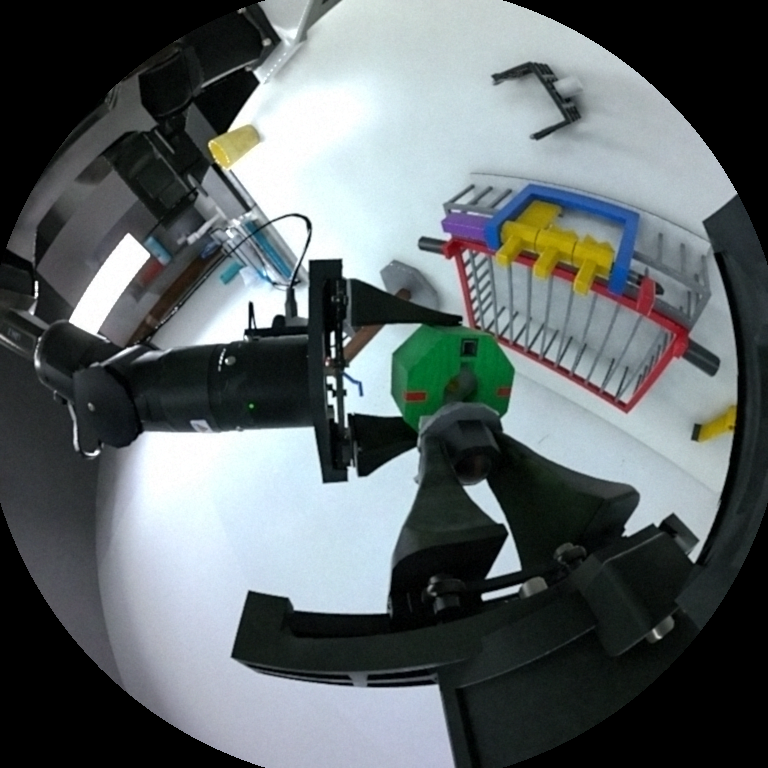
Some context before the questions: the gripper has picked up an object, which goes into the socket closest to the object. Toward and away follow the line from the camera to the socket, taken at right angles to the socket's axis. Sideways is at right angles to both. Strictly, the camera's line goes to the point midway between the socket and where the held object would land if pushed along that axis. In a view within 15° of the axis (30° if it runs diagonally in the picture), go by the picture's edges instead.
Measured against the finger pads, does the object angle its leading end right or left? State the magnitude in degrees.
0°
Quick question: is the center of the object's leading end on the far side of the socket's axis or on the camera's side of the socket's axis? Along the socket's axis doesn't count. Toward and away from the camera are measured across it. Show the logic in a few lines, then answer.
Leading end at x=453, y=419, socket at x=463, y=394
Gap along the axis ≈ 15.3 mm
Pushed straight in, it lands at x=442, y=406
Its miss has a component of 6.6 px towards the camera
Scale that way ≈ 1.52 px/mm
Offset = 6.6 / 1.52 = 4.3 mm
=> camera's side
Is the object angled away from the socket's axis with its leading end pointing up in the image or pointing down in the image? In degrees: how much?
up, 14°
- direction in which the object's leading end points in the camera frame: [-0.06, -0.54, 0.84]
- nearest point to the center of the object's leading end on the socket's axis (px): x=476, y=405
